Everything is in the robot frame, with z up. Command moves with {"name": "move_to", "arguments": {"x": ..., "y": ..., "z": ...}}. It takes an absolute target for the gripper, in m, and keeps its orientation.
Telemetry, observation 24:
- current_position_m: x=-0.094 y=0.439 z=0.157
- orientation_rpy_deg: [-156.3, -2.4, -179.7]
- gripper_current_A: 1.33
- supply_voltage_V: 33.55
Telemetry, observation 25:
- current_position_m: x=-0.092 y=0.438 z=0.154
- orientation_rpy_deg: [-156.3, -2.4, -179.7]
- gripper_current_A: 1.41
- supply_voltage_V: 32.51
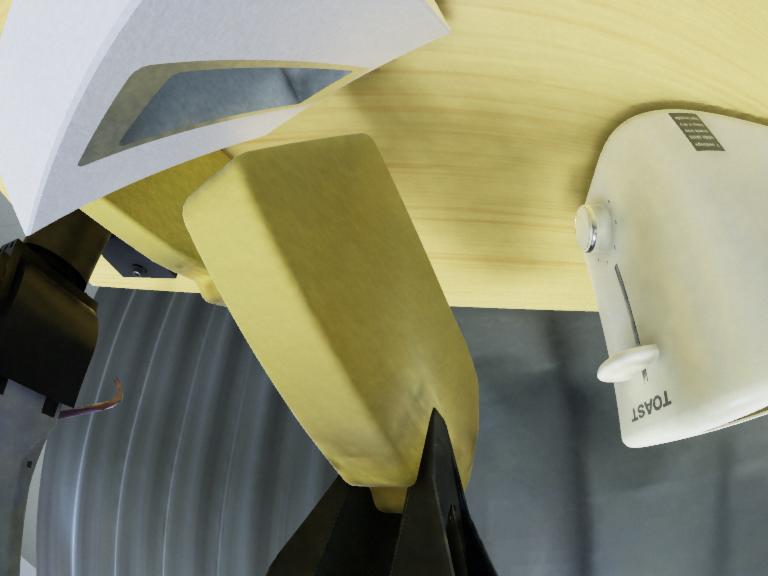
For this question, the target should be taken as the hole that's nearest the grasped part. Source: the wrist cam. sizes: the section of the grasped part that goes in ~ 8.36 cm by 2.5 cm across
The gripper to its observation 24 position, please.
{"name": "move_to", "arguments": {"x": -0.094, "y": 0.439, "z": 0.157}}
